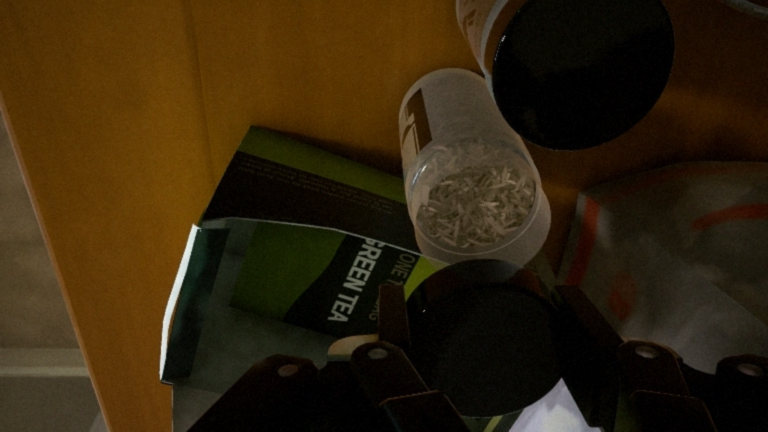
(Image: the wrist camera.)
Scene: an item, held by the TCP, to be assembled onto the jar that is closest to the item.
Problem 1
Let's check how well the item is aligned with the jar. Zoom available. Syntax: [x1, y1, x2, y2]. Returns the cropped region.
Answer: [260, 90, 600, 430]
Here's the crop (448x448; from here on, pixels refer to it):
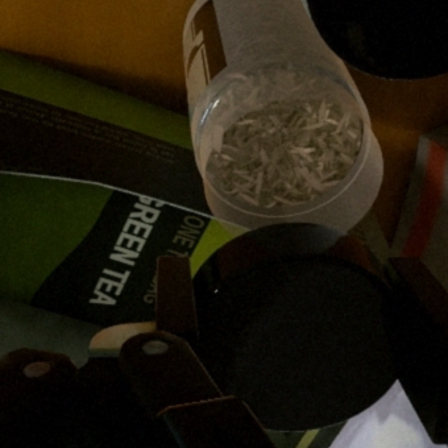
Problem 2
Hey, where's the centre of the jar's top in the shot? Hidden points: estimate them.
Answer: [283, 146]
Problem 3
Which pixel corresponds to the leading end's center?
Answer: [289, 311]
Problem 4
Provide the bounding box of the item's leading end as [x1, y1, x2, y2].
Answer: [184, 221, 395, 391]
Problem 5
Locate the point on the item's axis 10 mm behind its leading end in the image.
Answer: [295, 342]
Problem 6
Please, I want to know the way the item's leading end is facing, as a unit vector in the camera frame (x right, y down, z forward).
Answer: [0.01, -0.45, 0.89]
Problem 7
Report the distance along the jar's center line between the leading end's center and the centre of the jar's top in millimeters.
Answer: 32.7 mm
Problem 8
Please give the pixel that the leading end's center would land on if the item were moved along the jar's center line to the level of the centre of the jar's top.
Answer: [268, 224]
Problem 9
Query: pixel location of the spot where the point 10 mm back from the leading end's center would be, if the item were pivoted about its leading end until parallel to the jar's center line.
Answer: [296, 345]
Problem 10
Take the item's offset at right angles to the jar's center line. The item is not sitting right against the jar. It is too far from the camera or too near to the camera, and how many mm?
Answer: Too far from the camera, by 20.8 mm.
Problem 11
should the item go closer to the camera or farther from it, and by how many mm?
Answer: closer to the camera, 20.8 mm
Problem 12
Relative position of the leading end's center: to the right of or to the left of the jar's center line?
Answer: Left
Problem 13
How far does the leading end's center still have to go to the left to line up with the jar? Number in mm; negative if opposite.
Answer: -8.2
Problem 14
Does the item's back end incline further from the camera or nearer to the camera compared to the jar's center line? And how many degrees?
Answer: Nearer, 4 deg
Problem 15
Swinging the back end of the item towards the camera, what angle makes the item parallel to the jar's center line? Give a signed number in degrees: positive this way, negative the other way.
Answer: -4
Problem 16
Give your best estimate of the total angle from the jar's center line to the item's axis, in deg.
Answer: 4 deg
